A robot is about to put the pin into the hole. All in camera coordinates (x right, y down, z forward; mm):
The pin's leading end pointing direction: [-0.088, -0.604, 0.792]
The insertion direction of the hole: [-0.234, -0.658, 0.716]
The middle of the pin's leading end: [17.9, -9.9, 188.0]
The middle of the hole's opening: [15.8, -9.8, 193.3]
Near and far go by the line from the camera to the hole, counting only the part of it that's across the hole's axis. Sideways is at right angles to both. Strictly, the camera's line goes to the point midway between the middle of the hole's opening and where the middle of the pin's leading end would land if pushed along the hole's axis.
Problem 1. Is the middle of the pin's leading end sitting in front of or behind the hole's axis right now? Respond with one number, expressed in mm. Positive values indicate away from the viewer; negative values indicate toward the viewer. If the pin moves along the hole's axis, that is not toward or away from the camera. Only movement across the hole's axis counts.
-2.9

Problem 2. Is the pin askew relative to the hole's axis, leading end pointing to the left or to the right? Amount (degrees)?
Right, 5.8 degrees

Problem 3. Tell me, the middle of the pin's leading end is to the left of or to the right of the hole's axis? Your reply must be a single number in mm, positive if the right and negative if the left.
2.5

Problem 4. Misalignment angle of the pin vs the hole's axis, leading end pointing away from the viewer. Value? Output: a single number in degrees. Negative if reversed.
8.2
